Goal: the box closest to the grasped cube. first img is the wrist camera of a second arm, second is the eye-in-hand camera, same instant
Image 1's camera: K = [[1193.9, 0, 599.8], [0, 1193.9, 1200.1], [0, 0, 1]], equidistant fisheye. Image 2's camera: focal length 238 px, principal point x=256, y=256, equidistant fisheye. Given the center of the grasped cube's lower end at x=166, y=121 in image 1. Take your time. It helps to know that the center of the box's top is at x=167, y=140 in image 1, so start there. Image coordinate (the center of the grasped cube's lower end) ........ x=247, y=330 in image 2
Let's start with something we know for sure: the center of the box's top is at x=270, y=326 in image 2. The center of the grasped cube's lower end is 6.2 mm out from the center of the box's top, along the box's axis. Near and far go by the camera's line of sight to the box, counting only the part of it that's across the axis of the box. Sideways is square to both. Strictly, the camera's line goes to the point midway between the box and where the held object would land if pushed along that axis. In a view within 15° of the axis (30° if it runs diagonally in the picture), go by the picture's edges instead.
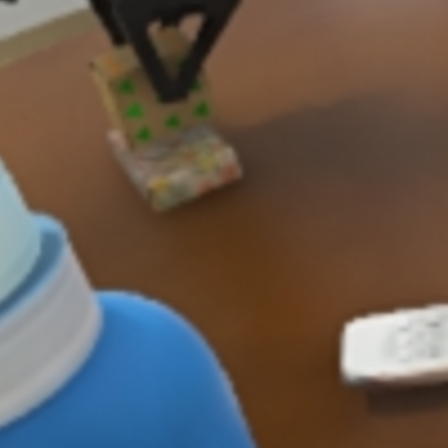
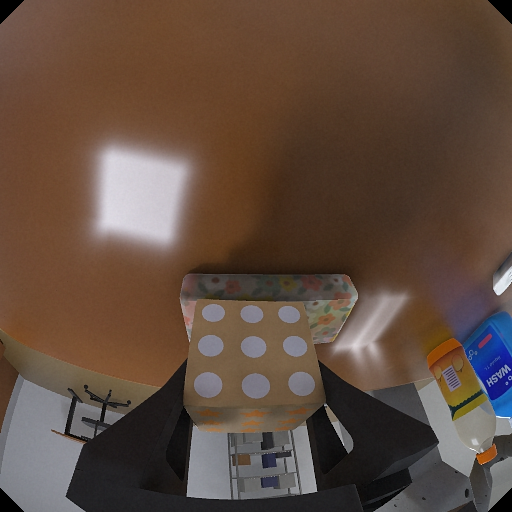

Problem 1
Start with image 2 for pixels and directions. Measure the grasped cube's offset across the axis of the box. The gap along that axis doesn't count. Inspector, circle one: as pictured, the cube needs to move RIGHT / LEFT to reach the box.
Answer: Right

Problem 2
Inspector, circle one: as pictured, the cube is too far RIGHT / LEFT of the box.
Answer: Left

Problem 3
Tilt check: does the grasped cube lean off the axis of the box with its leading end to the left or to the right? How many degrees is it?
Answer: 2° right

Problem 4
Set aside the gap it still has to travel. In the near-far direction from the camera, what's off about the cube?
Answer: It's too near the camera.

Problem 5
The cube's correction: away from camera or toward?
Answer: Away from the camera.
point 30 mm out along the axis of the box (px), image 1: x=153, y=102
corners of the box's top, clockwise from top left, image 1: x=106, y=133, x=184, y=98, x=234, y=150, x=147, y=187
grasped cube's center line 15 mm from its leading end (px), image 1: x=159, y=102
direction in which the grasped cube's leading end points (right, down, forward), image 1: [0.05, 0.20, 0.98]
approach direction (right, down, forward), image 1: [0.04, 0.17, 0.98]
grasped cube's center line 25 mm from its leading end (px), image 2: x=248, y=369
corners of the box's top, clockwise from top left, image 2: x=179, y=297, x=360, y=295, x=333, y=342, x=190, y=348
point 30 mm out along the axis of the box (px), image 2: x=277, y=370
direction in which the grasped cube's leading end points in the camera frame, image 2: [-0.05, -0.61, 0.79]
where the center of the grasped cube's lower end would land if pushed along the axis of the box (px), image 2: x=246, y=322
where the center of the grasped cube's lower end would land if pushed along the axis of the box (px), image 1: x=169, y=129

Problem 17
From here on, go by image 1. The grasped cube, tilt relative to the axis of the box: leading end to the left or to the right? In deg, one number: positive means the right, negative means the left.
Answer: 0
